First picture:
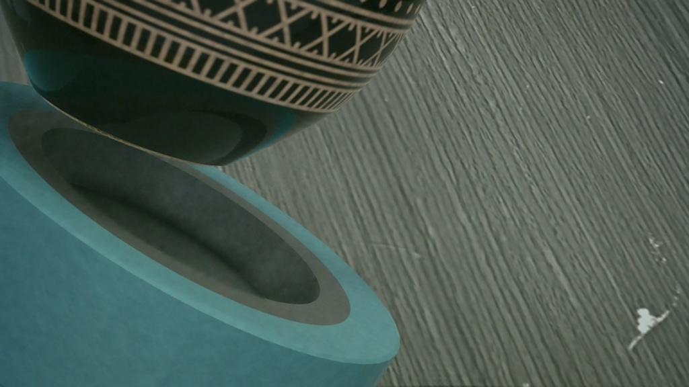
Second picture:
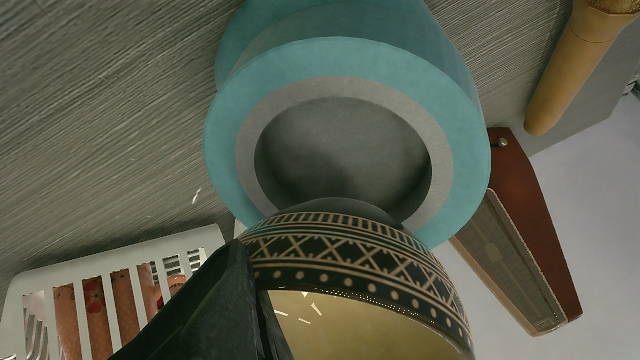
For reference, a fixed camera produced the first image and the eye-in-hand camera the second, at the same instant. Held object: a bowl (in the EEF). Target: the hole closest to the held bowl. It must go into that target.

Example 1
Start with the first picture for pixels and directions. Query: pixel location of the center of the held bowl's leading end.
(131, 125)

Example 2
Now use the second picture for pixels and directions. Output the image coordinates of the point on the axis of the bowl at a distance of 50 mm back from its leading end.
(327, 333)

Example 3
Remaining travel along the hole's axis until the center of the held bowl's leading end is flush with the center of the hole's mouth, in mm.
14.7 mm

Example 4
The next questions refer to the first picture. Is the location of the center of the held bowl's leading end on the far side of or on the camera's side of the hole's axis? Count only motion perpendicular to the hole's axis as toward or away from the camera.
camera's side

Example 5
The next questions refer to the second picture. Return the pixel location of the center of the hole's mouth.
(340, 174)

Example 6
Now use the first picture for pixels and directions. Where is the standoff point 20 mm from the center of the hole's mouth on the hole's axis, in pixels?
(221, 149)

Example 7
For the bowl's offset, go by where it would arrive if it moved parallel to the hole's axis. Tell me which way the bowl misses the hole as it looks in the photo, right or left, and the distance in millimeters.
Left, 22.9 millimeters

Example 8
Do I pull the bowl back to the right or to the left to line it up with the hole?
right

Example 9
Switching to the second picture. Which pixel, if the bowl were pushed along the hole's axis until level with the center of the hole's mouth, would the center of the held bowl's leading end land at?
(347, 211)

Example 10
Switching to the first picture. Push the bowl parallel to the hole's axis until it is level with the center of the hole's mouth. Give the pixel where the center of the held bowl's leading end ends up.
(103, 173)

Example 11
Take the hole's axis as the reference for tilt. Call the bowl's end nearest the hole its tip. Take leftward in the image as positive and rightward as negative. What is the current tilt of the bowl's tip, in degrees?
-8°

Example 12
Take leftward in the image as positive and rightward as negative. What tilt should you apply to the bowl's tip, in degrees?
8°

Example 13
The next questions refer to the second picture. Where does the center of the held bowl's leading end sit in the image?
(344, 232)

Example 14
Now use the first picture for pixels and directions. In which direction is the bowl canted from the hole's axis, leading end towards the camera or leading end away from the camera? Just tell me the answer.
towards

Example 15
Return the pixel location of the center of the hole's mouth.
(183, 213)

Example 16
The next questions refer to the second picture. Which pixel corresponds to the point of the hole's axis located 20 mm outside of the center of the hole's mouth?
(335, 203)
